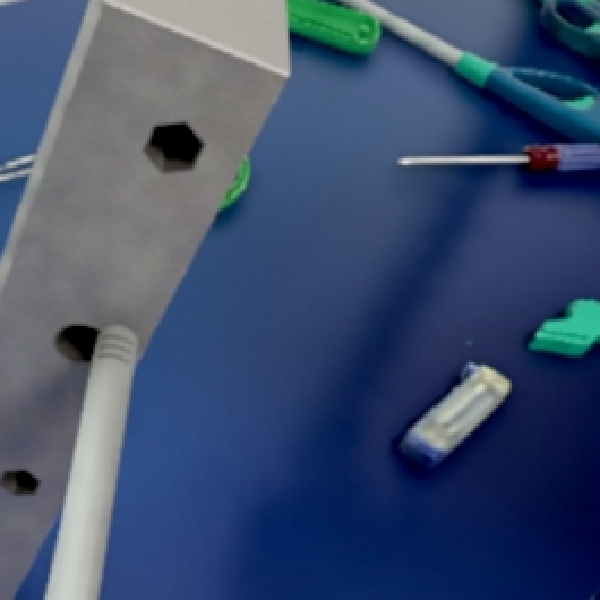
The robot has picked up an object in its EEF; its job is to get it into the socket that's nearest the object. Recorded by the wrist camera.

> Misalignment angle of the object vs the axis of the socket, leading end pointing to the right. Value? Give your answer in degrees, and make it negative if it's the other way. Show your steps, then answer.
Leading end at (118, 335)
50 mm back along its center line: (90, 541)
If it were straight, that would be at (95, 537)
The difference has a component of 4.8 px to the left
At about 6.04 px/mm, that's 4.8 / 6.04 = 0.8 mm
Its tail end leans asin(0.8 / 50) = 1° that way, so its leading end points to the right
=> 1
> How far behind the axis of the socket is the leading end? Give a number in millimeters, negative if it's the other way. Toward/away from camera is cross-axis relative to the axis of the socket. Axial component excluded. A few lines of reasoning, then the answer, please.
Leading end at (118, 335), socket at (83, 343)
Gap along the axis ≈ 2.9 mm
Pushed straight in, it lands at (119, 325)
Its miss has a component of 22.9 px toward the viewer
Scale that way ≈ 3.76 px/mm
Offset = 22.9 / 3.76 = 6.1 mm
=> -6.1
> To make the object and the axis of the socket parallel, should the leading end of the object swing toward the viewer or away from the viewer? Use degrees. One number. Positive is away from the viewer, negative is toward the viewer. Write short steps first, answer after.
If it were straight, the object would be seen about 42° from end-on
It's seen about 43° from end-on
Its tail end leans 43 - 42 = 1° away from the viewer, so its leading end points toward the viewer
=> 1
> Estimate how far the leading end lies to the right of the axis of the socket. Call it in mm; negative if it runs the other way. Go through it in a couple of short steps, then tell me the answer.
Leading end at (118, 335), socket at (83, 343)
Gap along the axis ≈ 2.9 mm
Pushed straight in, it lands at (119, 325)
Its miss has a component of 33.4 px to the right
Scale that way ≈ 4.99 px/mm
Offset = 33.4 / 4.99 = 6.7 mm
=> 6.7
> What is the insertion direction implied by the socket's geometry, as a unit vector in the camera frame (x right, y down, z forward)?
[0.07, -0.77, 0.64]
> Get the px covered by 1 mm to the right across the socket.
4.9
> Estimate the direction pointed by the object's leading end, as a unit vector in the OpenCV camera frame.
[0.09, -0.78, 0.62]
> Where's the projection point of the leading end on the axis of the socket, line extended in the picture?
(82, 353)
